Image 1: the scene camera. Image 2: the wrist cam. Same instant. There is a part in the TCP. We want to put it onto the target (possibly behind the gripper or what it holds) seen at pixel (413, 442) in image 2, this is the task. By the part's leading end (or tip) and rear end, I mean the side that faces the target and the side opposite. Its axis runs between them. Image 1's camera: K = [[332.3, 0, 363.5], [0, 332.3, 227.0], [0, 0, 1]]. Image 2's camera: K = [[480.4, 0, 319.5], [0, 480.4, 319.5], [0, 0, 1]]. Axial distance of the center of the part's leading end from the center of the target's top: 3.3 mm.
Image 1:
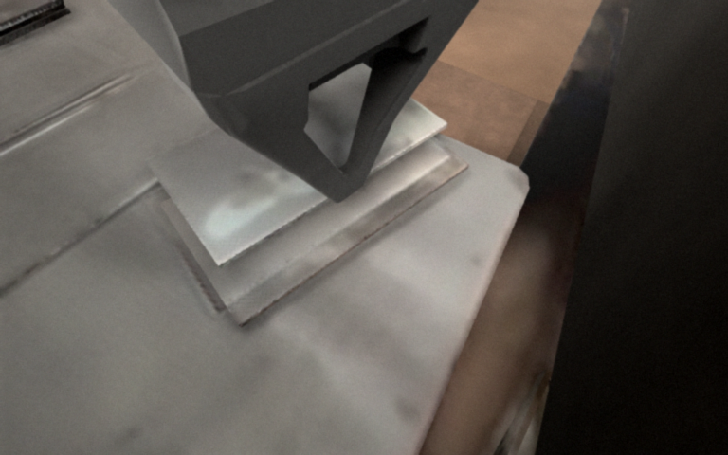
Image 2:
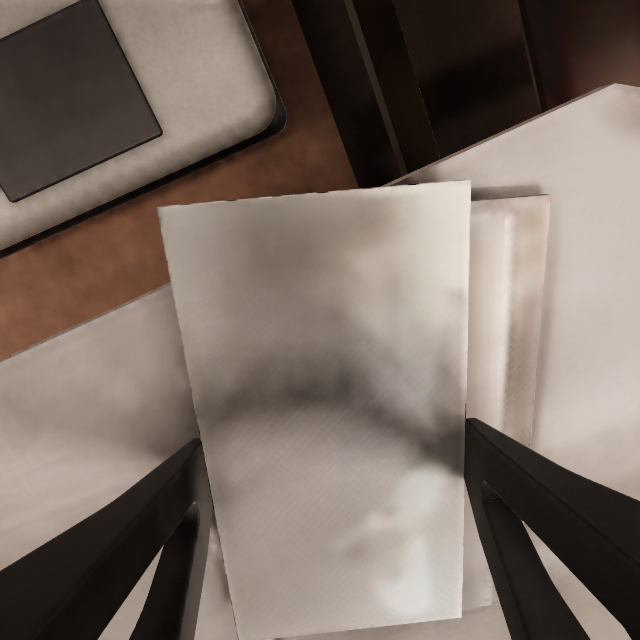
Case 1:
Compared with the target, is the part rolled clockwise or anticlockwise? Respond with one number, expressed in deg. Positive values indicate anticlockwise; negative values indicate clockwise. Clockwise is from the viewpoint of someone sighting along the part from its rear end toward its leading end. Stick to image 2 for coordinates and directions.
+1
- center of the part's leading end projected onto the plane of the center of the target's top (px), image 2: (333, 434)
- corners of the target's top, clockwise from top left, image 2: (264, 216), (553, 193), (519, 602), (307, 628)
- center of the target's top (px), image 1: (326, 182)
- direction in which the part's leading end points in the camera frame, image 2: [-0.06, -0.32, 0.94]
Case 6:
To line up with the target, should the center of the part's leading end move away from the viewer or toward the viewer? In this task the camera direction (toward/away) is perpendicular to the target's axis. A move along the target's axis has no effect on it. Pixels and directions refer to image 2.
away
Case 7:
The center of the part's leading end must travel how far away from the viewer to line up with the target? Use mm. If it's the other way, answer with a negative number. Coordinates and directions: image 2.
+8.9
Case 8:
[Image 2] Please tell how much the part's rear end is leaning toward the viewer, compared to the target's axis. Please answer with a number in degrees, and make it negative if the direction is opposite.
0
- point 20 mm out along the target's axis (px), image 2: (437, 495)
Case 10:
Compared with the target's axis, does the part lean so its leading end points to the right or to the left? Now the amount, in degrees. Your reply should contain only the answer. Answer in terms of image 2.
right, 1 deg
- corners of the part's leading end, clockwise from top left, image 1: (147, 163), (361, 67), (446, 128), (220, 269)
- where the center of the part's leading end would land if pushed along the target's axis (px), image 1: (308, 150)
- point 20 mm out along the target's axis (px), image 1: (325, 146)
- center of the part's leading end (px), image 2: (335, 441)
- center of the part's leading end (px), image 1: (307, 144)
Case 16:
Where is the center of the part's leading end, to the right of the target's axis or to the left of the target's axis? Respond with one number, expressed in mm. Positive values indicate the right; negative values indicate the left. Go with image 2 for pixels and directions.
-17.8
